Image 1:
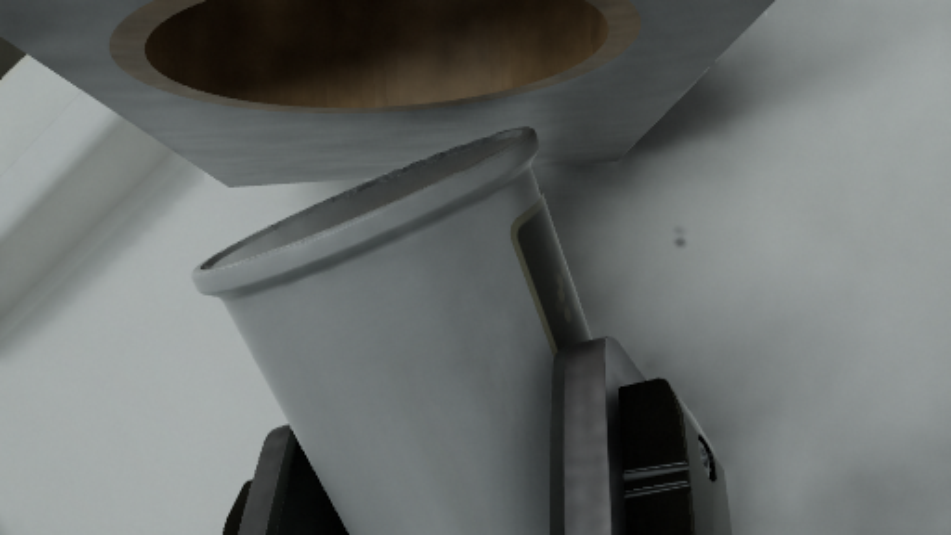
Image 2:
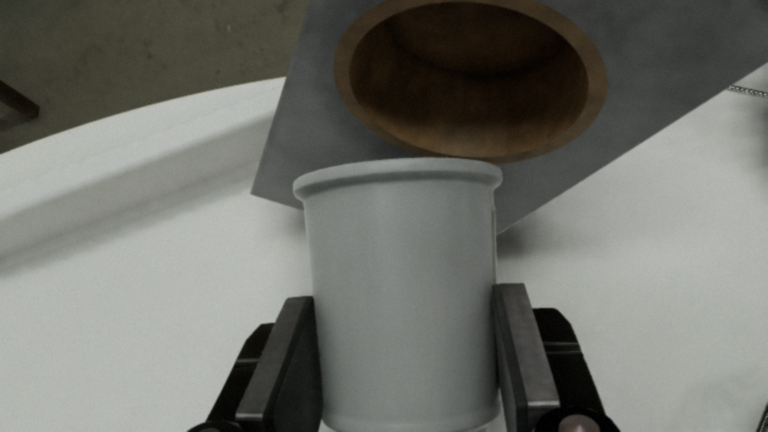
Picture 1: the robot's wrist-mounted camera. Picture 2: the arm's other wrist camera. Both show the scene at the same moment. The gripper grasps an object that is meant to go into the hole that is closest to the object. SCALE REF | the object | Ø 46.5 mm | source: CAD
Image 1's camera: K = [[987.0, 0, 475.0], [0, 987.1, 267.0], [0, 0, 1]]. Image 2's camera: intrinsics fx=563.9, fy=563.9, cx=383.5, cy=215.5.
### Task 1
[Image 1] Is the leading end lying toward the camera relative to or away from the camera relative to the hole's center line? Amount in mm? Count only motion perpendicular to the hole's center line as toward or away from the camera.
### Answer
away, 21.5 mm
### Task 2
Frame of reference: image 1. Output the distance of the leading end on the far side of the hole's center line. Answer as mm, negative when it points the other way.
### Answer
21.5
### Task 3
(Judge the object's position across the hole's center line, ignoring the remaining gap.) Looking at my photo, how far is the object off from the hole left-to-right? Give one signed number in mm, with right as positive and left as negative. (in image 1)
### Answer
-3.3 mm
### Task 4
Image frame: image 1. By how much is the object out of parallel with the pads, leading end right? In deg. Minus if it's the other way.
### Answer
0.5
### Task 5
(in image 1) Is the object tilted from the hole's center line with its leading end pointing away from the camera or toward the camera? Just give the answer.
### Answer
toward
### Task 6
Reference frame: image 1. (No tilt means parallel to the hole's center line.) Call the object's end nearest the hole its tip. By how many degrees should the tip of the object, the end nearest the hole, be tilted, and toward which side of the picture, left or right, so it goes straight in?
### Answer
19.7° to the right
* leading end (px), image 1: [362, 196]
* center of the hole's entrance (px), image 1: [382, 54]
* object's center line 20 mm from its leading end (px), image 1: [424, 337]
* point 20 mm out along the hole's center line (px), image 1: [394, 241]
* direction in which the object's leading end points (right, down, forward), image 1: [-0.38, -0.91, -0.19]
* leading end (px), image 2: [396, 179]
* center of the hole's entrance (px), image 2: [464, 93]
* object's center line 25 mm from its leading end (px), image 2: [403, 290]
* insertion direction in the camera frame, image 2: [0.18, -0.89, 0.42]
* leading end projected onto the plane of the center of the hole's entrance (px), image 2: [405, 135]
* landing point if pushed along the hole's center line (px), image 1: [356, 103]
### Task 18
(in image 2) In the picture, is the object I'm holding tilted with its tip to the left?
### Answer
Yes
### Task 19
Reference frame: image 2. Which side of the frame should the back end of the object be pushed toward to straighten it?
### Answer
Left
